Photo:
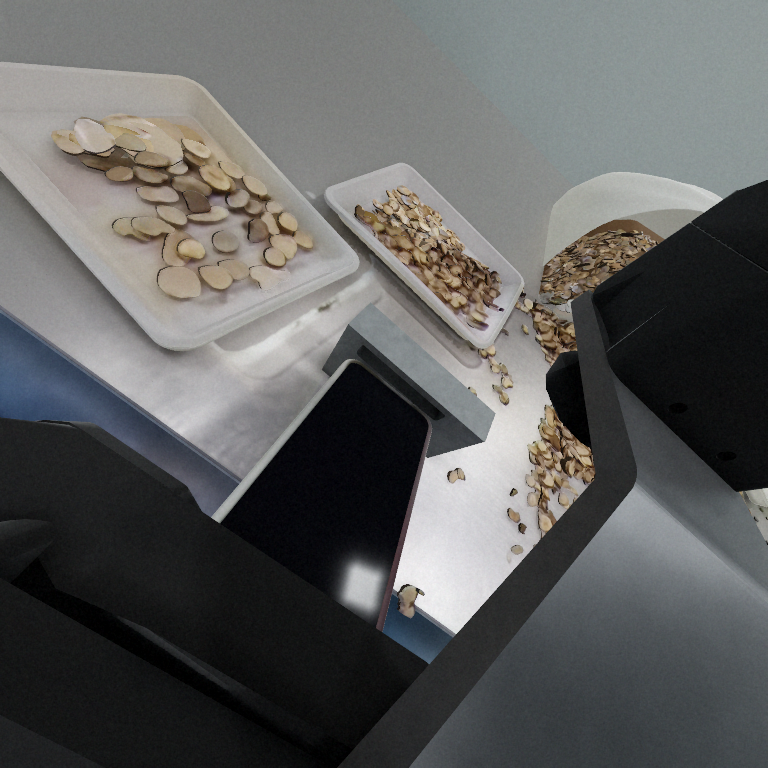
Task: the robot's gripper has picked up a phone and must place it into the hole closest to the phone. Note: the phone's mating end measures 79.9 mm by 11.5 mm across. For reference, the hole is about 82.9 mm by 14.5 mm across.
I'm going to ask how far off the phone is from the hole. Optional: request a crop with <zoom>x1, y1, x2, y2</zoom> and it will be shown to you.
<zoom>130, 220, 550, 640</zoom>
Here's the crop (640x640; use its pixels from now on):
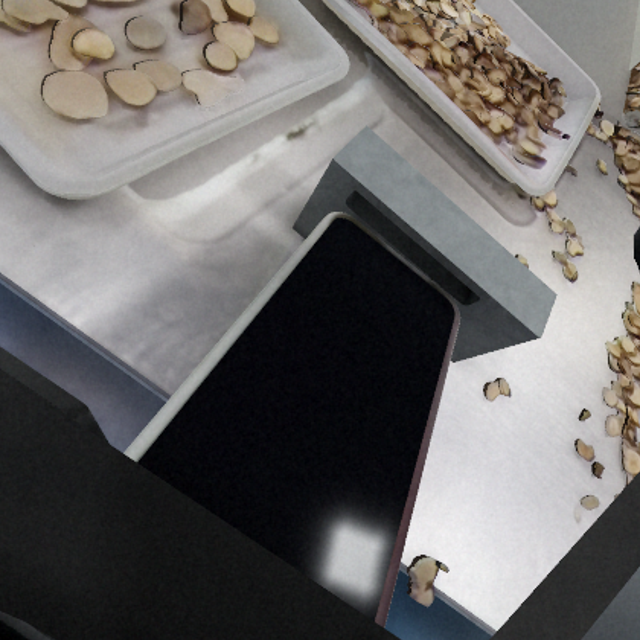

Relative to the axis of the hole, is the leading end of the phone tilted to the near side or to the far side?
far side

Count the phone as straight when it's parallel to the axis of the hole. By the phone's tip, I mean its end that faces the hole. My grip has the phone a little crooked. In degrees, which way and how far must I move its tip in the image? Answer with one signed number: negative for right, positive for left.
-6°

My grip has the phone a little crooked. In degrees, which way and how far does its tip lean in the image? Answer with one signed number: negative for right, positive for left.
6°

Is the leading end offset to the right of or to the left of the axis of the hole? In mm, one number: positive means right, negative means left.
-3.1
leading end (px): [396, 261]
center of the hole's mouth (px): [412, 250]
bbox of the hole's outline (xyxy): [343, 188, 482, 307]
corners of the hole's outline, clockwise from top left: [354, 188], [482, 299], [465, 307], [343, 203]
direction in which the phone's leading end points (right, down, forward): [0.30, -0.55, 0.78]
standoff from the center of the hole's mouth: 10.8 mm
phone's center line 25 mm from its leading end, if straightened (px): [370, 299]
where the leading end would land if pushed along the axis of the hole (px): [407, 246]
